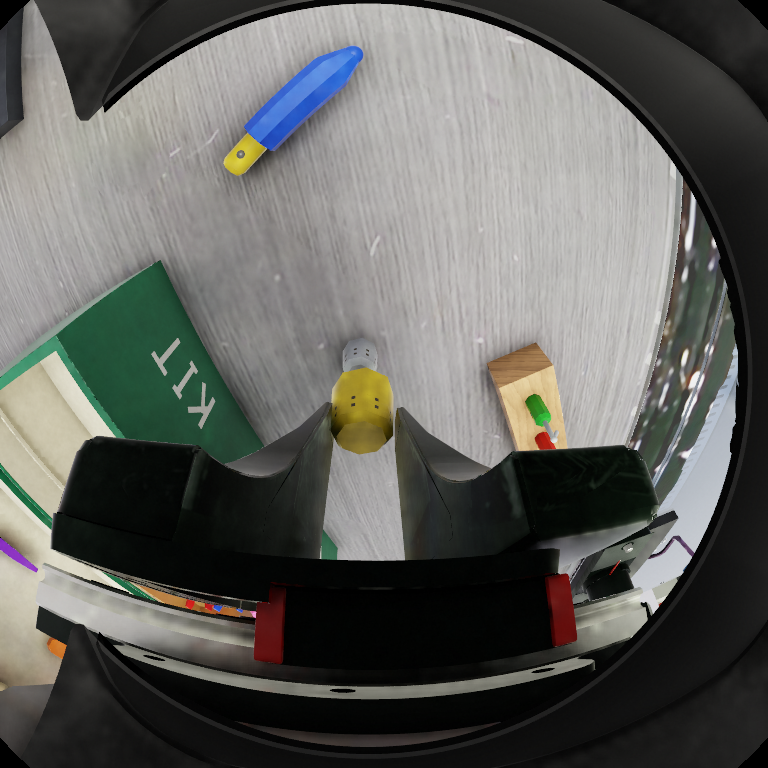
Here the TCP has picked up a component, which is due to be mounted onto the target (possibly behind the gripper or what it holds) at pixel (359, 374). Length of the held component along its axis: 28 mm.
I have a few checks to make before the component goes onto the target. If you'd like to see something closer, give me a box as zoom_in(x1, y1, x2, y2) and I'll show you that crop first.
zoom_in(300, 320, 430, 450)
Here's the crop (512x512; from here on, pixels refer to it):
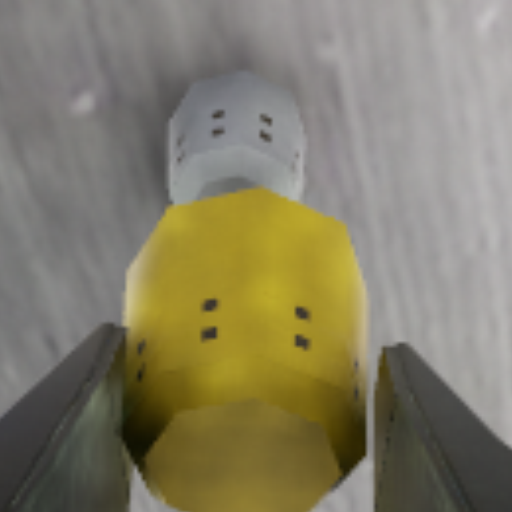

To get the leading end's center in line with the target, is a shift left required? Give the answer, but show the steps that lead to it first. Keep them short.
Leading end at (247, 280), target at (234, 213)
Gap along the axis ≈ 20.0 mm
Pushed straight on, it lands at (249, 185)
Its miss has a component of 14.9 px right
Scale that way ≈ 8.03 px/mm
Offset = 14.9 / 8.03 = 1.9 mm
So: Yes

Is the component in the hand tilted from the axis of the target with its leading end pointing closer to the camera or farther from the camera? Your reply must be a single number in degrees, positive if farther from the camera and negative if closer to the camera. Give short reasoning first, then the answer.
Leading end at (247, 280)
20 mm back along its center line: (244, 408)
If it were straight, that would be at (246, 398)
The difference has a component of 11.1 px farther from the camera
At about 7.42 px/mm, that's 11.1 / 7.42 = 1.5 mm
Its tail end leans asin(1.5 / 20) = 4° that way, so its leading end points closer to the camera
So: -4

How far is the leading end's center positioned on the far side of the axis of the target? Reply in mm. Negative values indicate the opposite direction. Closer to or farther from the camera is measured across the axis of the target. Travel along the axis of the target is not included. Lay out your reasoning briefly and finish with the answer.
Leading end at (247, 280), target at (234, 213)
Gap along the axis ≈ 20.0 mm
Pushed straight on, it lands at (249, 185)
Its miss has a component of 28.5 px closer to the camera
Scale that way ≈ 6.74 px/mm
Offset = 28.5 / 6.74 = 4.2 mm
So: -4.2

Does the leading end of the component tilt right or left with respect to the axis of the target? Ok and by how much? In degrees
0°

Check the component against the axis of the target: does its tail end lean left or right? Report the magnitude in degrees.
0°
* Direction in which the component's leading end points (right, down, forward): [-0.03, -0.63, 0.77]
